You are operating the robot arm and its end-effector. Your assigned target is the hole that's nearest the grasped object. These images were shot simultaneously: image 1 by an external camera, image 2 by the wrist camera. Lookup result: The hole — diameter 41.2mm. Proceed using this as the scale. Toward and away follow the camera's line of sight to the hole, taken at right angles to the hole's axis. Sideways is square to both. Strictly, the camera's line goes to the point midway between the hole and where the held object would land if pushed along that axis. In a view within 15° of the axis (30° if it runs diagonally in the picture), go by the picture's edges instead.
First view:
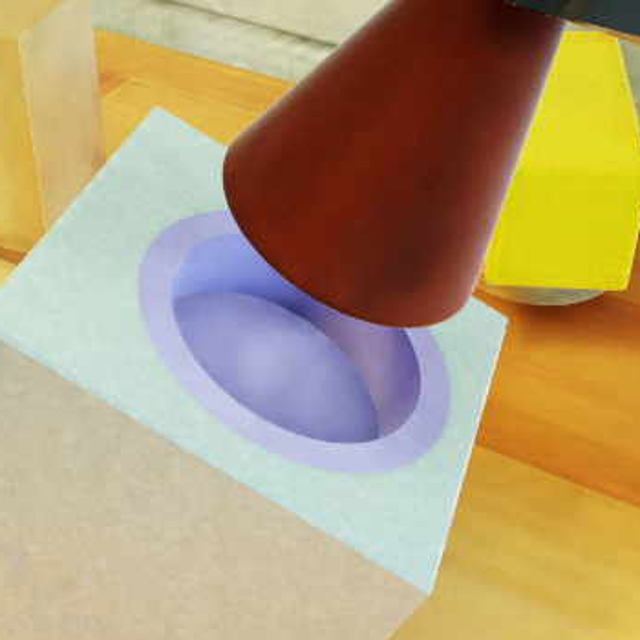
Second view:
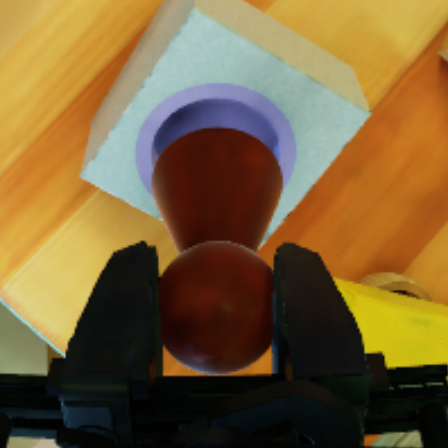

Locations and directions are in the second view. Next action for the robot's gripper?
Shift the grasped object 3.5 mm to the far side. Then guide it straight in.
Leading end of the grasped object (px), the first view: (347, 224)
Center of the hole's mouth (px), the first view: (299, 332)
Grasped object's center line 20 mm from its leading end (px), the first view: (421, 114)
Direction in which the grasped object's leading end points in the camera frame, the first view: [-0.41, 0.63, 0.66]
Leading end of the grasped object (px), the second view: (217, 183)
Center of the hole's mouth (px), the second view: (215, 156)
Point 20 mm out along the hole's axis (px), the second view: (217, 189)
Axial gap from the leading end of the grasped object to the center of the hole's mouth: 21.9 mm
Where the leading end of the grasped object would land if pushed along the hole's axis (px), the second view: (215, 146)
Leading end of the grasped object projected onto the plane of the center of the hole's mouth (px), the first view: (279, 330)

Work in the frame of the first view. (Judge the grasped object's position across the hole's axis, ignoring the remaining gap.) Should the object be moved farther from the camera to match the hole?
Yes
